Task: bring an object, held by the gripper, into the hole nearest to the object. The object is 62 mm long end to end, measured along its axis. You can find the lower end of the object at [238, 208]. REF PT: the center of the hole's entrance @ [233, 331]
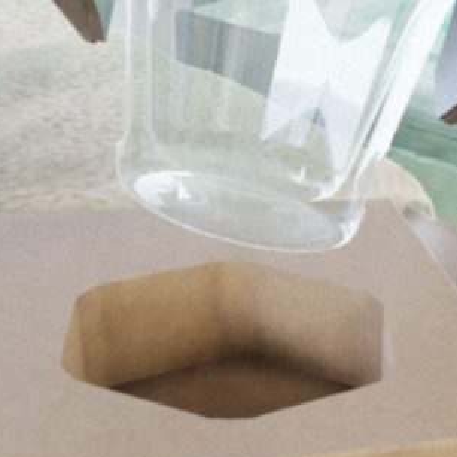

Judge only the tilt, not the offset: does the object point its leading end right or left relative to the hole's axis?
Left

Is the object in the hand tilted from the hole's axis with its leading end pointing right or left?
Left

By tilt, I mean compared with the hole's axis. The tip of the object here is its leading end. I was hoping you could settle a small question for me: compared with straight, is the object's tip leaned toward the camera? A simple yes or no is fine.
Yes

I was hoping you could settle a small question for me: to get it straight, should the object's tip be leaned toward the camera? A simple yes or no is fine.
No

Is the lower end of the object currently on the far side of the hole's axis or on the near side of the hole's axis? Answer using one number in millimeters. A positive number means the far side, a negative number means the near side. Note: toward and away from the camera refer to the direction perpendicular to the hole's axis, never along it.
30.7

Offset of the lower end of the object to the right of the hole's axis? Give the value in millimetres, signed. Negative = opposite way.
1.1

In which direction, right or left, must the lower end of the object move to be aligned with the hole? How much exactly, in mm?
Left, 1.1 mm
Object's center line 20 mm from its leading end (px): [265, 80]
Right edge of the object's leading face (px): [352, 235]
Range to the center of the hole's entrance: 18.3 cm
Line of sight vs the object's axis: 73°
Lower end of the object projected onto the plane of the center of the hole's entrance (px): [238, 240]
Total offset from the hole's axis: 30.7 mm
